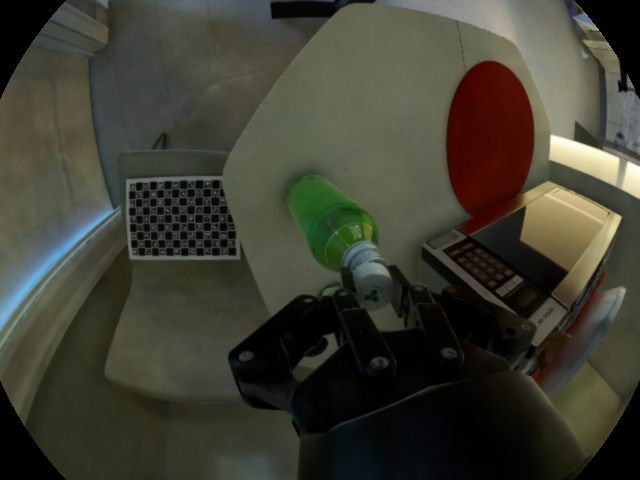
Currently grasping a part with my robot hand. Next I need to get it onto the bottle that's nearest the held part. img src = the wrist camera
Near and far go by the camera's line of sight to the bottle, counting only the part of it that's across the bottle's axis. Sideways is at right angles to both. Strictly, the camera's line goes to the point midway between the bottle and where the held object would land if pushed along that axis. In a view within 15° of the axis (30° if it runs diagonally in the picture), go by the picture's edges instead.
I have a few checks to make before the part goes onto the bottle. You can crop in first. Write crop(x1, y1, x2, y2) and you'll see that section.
crop(320, 220, 420, 320)
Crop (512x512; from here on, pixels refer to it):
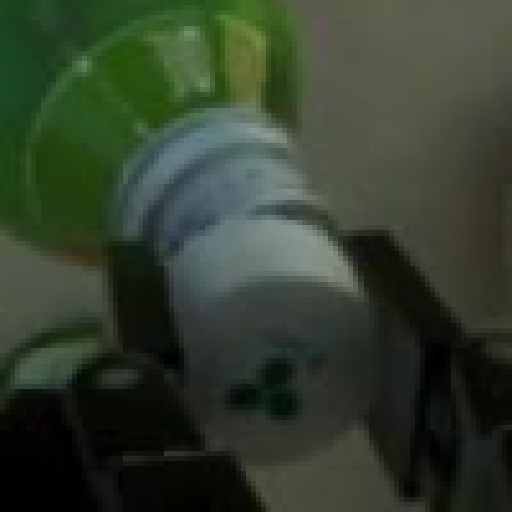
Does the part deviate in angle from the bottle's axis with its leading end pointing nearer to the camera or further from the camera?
Further
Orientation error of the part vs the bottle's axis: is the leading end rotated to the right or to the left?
Right
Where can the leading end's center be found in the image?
(252, 311)
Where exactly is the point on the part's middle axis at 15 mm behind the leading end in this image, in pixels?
(270, 368)
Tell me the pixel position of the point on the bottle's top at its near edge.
(230, 223)
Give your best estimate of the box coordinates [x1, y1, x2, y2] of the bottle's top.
[190, 200, 345, 346]
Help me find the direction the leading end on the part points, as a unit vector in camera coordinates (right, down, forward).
[0.02, -0.34, 0.94]
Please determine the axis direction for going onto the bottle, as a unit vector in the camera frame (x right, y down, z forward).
[-0.27, -0.44, 0.85]
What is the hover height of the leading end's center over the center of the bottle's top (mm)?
4.8 mm
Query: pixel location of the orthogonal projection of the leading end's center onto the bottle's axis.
(284, 294)
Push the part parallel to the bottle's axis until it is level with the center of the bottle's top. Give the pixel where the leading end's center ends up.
(237, 291)
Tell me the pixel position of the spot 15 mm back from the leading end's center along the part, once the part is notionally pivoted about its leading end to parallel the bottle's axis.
(301, 377)
